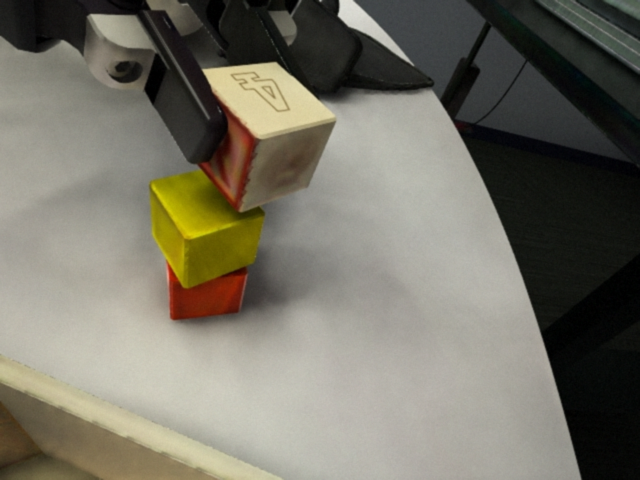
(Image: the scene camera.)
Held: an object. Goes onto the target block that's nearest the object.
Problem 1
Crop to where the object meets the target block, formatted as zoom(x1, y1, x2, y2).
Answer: zoom(30, 0, 380, 350)
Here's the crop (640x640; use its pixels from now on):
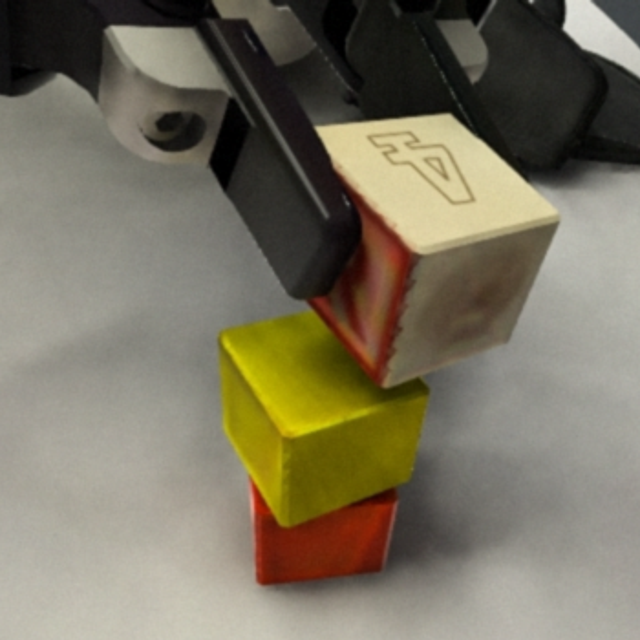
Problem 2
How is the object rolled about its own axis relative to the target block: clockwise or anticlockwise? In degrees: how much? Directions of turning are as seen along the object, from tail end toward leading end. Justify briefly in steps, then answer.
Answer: Across its leading end, its midline runs from (354,260) to (451,367)
Matched to the target block, that would run from (362,258) to (443,369)
So it's rolled about 6° anticlockwise
Final answer: 6 degrees anticlockwise
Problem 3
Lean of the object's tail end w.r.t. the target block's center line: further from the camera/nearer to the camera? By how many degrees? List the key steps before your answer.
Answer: If it were straight, the object would be seen about 53° from end-on
It's seen about 49° from end-on
Its tail end leans 53 - 49 = 4° nearer to the camera, so its leading end points further from the camera
Final answer: 4 degrees nearer
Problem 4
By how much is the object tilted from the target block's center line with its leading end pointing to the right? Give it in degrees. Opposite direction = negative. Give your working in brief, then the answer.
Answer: Leading end at (400,311)
20 mm back along its center line: (425,219)
If it were straight, that would be at (416,213)
The difference has a component of 9.2 px to the right
At about 6.34 px/mm, that's 9.2 / 6.34 = 1.5 mm
Its tail end leans asin(1.5 / 20) = 4° that way, so its leading end points to the left
Final answer: -4
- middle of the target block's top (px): (326,359)
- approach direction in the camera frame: [-0.25, 0.67, 0.70]
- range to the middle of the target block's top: 14.3 cm
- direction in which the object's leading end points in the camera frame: [-0.33, 0.61, 0.72]
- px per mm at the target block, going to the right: 5.5
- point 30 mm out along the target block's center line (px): (336,220)
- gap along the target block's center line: 14.2 mm
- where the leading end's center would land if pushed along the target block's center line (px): (391,370)
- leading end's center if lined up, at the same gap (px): (330,299)
